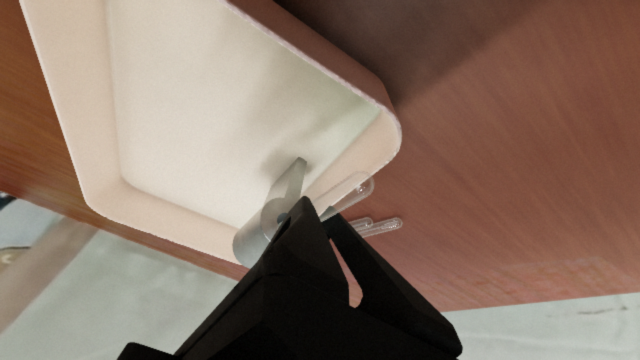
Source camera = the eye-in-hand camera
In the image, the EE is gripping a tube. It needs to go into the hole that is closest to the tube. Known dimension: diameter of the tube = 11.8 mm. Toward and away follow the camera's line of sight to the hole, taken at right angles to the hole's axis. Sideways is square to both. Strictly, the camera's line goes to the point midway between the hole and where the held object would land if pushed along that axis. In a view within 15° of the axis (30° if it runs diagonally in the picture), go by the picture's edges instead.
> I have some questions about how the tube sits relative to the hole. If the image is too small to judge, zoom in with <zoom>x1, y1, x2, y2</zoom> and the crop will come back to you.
<zoom>220, 180, 320, 280</zoom>
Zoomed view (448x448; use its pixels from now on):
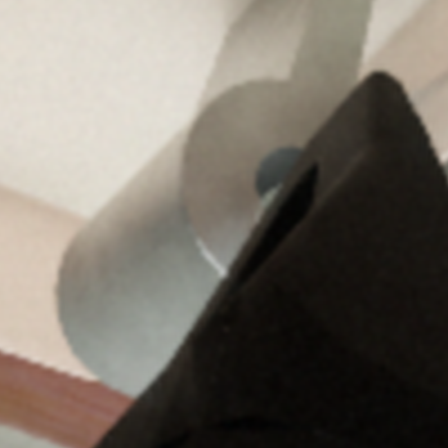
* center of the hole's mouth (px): [296, 188]
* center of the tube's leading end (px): [294, 227]
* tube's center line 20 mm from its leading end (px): [367, 181]
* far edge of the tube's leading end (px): [324, 204]
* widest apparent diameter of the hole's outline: 89 px
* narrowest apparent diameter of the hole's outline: 73 px
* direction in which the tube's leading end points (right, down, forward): [-0.55, 0.43, 0.72]
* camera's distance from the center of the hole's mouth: 16.7 cm
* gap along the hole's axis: 8 mm
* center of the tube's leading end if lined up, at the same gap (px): [323, 167]
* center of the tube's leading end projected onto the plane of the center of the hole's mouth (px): [267, 247]
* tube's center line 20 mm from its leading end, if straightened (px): [371, 171]

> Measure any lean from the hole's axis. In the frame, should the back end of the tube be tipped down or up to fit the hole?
up

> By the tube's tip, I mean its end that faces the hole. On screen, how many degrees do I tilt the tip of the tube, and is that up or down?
2°, down

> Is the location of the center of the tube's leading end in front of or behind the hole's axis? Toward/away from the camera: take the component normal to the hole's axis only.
in front
